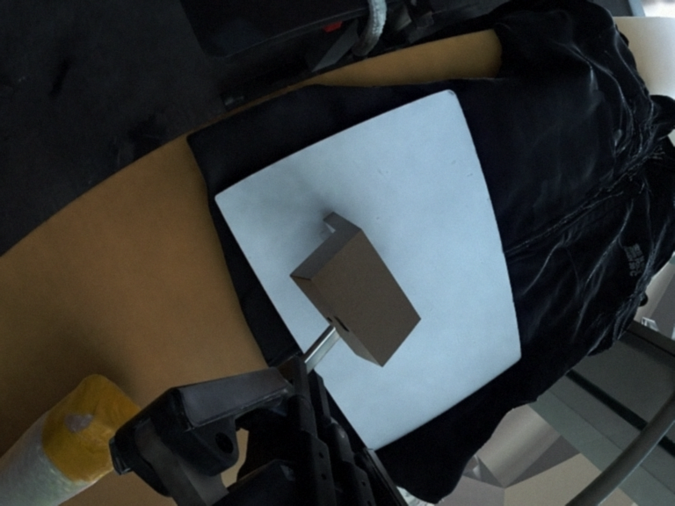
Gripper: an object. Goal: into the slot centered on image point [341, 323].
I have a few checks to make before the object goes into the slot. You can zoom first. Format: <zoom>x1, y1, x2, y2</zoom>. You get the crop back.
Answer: <zoom>290, 280, 390, 380</zoom>
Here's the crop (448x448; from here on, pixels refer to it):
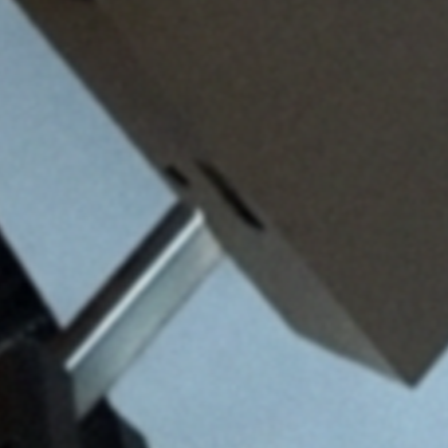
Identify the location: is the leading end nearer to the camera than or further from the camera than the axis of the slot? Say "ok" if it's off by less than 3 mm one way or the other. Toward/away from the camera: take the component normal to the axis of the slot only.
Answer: nearer
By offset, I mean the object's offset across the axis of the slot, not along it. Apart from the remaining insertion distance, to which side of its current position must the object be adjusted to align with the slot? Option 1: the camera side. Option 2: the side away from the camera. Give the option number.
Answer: 2
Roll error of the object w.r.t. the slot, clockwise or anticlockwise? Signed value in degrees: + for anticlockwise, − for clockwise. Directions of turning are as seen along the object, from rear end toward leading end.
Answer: -21
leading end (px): (205,223)
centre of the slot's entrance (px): (229,195)
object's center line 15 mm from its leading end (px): (124,316)
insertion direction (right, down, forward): [0.65, -0.66, 0.38]
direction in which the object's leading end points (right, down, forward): [0.63, -0.67, 0.39]
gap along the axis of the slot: 0.58 cm
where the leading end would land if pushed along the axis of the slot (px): (236,189)
